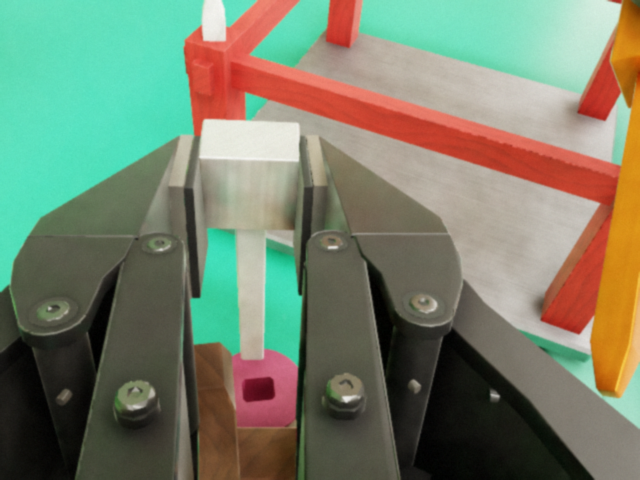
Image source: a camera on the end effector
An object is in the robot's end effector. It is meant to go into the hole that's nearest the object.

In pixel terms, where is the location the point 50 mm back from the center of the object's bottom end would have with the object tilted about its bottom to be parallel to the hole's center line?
(251, 252)
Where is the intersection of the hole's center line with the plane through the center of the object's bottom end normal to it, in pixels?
(258, 380)
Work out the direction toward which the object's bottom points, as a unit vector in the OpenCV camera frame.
[-0.08, 0.66, 0.75]
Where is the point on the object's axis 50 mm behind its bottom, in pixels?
(251, 253)
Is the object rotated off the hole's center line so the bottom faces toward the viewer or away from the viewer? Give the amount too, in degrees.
0 degrees
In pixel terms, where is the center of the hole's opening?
(258, 389)
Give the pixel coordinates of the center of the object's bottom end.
(252, 356)
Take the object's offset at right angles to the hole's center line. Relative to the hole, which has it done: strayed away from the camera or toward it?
away
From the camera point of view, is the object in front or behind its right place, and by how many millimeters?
Behind, 8 mm
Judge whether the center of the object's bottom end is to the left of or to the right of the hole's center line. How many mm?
left, 2 mm
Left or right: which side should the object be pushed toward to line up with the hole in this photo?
right
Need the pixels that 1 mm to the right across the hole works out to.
3.3
